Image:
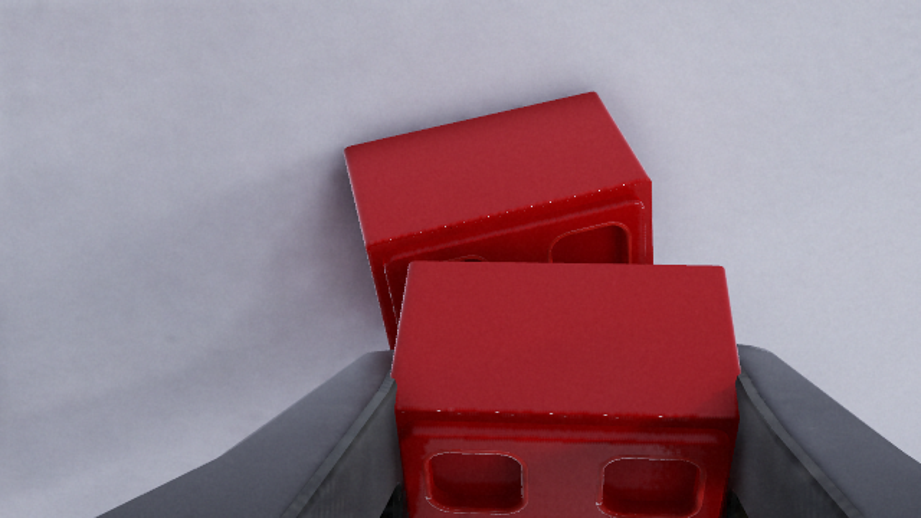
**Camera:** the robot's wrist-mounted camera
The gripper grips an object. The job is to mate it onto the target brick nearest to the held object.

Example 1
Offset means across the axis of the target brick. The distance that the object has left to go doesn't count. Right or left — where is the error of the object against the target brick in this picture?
Right
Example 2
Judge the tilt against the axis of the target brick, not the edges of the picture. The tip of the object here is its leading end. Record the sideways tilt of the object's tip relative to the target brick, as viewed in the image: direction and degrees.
Right, 17°
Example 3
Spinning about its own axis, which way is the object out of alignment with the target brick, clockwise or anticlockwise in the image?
It's out clockwise.
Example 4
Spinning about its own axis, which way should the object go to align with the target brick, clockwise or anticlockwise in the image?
It should go anticlockwise.
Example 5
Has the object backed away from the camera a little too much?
Yes
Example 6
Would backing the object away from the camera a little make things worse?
Yes
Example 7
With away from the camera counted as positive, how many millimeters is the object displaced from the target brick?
0.8 mm
